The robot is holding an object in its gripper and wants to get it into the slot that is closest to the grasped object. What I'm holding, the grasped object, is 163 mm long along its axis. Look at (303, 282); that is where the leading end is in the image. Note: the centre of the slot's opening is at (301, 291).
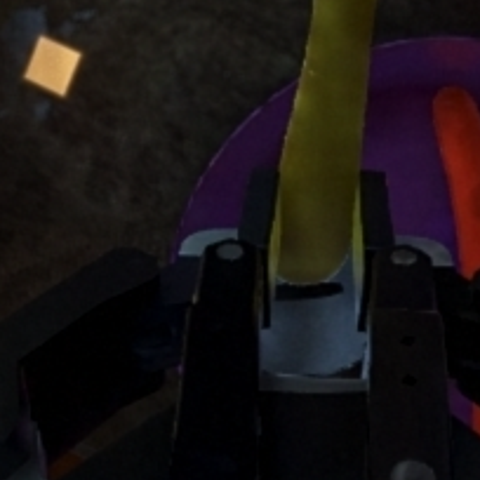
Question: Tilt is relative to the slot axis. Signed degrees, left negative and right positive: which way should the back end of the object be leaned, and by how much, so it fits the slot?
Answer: -6°
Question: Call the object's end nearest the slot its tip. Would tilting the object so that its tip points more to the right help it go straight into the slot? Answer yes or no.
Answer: yes
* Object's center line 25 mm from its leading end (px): (310, 217)
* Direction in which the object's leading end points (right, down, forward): [-0.05, 0.71, 0.71]
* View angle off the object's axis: 41°
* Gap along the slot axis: 3.1 mm
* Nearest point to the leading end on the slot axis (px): (300, 283)
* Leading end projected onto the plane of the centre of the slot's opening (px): (303, 290)
